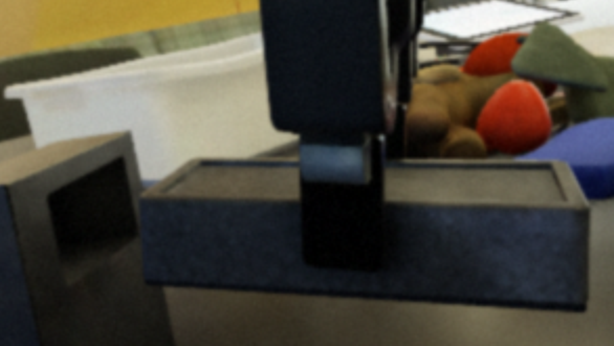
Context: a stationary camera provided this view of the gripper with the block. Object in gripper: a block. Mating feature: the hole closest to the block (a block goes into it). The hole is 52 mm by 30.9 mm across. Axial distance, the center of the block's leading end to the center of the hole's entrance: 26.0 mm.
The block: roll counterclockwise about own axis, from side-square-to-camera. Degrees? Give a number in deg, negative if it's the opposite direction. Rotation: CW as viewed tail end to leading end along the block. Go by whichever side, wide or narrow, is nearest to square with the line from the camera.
18

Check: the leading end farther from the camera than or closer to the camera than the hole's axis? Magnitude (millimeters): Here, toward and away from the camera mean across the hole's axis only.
1 mm farther

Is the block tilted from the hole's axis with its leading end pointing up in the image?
Yes

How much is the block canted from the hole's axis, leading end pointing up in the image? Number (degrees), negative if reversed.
7

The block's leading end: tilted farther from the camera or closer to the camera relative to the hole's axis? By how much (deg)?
4° closer
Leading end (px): [167, 216]
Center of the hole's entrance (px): [97, 216]
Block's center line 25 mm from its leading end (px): [240, 218]
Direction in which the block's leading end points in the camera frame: [-0.96, 0.01, 0.27]
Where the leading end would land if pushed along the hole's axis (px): [99, 223]
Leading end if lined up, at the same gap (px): [165, 208]
